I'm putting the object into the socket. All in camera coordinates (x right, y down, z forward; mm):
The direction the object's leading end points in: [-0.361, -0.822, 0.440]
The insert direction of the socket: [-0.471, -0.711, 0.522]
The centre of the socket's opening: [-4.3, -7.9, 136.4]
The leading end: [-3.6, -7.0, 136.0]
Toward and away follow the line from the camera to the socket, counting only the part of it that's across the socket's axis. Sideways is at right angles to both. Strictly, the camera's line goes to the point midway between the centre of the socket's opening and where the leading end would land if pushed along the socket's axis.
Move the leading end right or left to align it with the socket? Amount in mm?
Left, 0.1 mm
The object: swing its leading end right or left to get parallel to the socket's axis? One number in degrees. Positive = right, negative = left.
-9
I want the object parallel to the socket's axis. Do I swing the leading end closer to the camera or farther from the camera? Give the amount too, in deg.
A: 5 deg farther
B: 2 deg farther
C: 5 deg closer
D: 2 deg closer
A
